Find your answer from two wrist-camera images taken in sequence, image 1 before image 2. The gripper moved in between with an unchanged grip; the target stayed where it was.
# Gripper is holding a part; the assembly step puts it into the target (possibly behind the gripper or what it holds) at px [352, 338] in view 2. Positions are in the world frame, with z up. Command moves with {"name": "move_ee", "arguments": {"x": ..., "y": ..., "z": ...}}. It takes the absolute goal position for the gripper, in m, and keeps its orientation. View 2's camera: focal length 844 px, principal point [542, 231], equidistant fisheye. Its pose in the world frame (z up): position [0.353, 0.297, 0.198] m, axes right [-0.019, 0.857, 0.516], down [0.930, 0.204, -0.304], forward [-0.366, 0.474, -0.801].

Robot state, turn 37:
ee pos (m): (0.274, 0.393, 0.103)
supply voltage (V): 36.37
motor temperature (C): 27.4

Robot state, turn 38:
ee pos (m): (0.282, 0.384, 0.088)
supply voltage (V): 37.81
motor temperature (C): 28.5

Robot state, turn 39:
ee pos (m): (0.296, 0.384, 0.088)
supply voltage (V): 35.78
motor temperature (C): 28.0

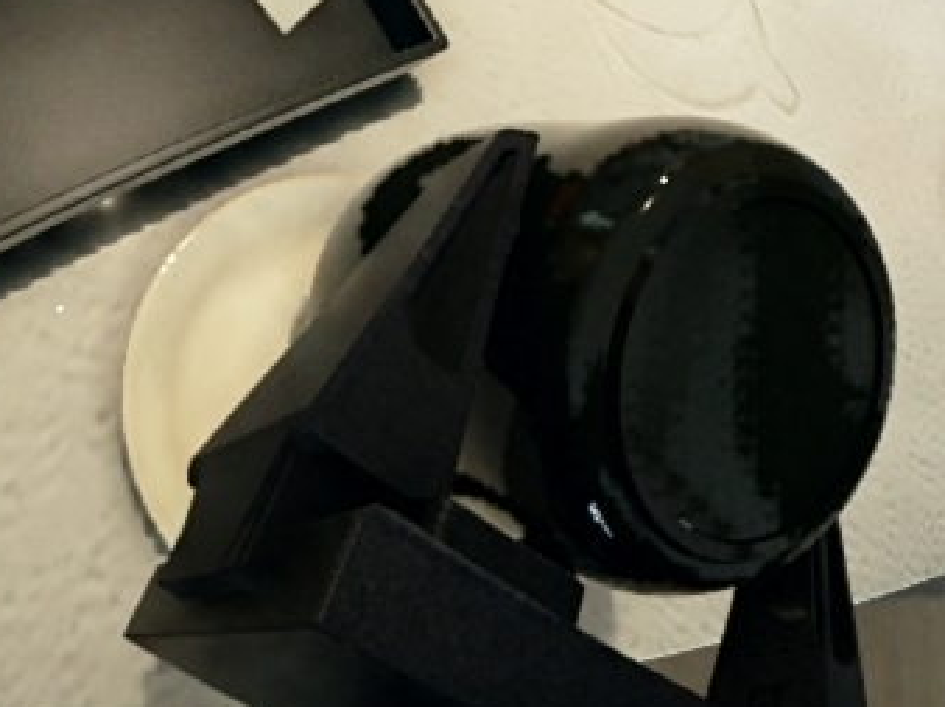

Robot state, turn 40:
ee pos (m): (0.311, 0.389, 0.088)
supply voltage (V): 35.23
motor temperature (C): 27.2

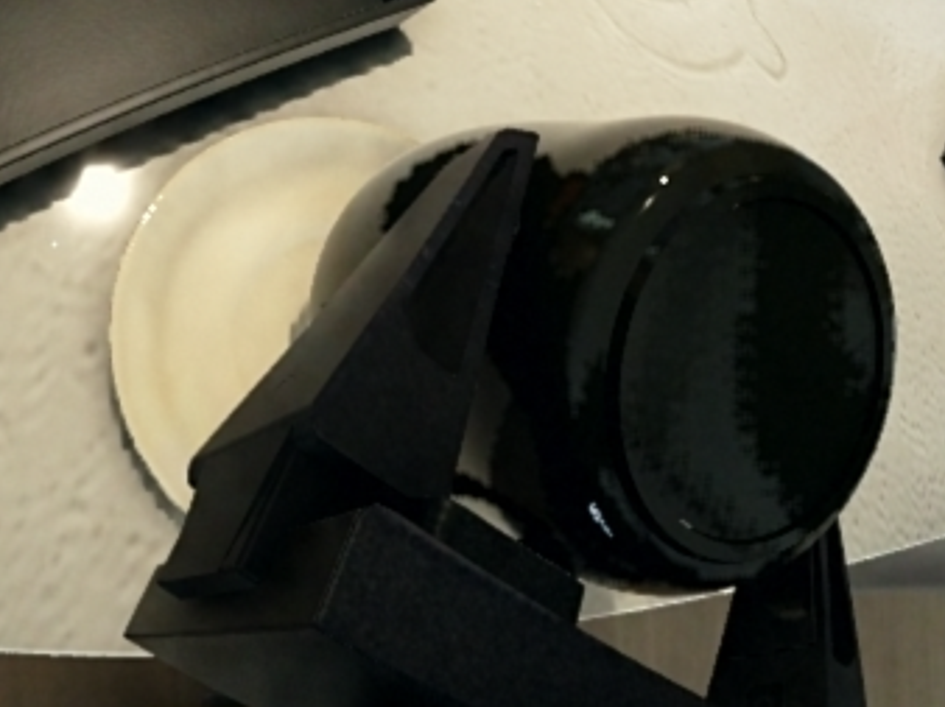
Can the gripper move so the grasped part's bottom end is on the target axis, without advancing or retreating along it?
{"name": "move_ee", "arguments": {"x": 0.316, "y": 0.362, "z": 0.088}}
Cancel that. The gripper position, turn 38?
(0.282, 0.384, 0.088)
